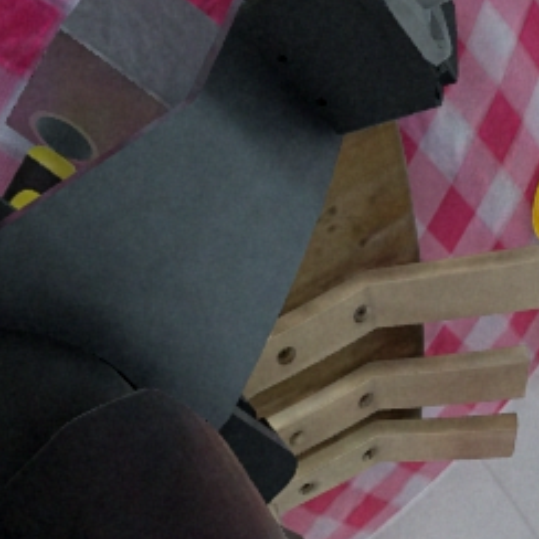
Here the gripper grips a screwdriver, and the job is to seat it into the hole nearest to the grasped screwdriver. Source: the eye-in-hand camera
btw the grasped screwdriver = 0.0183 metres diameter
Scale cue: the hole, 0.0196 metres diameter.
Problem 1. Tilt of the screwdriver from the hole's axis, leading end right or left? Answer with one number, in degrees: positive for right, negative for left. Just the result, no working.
+1.9
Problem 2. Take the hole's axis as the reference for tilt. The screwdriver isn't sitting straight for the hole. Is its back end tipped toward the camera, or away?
Away
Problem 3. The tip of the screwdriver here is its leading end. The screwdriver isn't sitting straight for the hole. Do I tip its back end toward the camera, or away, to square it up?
Toward
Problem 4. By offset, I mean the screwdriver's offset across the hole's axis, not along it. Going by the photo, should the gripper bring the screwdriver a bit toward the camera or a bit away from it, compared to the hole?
A bit toward the camera, 6 mm.
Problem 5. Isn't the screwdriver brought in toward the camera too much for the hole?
No
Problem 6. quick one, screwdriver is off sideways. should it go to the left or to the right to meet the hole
to the left
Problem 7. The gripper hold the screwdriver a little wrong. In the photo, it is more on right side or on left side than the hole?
Right side
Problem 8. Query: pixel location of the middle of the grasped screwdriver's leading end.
[60, 156]
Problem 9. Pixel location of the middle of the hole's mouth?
[63, 139]
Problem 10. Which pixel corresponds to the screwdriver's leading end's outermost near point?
[61, 155]
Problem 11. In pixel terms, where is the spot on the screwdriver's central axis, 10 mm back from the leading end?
[41, 182]
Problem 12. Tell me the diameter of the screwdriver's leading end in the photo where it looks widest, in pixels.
52
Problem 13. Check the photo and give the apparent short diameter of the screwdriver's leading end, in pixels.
2
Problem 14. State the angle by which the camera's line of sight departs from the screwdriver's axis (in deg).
87.8
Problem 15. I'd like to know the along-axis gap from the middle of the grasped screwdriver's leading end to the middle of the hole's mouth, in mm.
3
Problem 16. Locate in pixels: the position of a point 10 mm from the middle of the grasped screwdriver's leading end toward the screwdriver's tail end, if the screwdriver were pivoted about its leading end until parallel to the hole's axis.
[43, 181]
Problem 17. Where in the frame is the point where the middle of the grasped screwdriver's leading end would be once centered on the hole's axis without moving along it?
[59, 145]
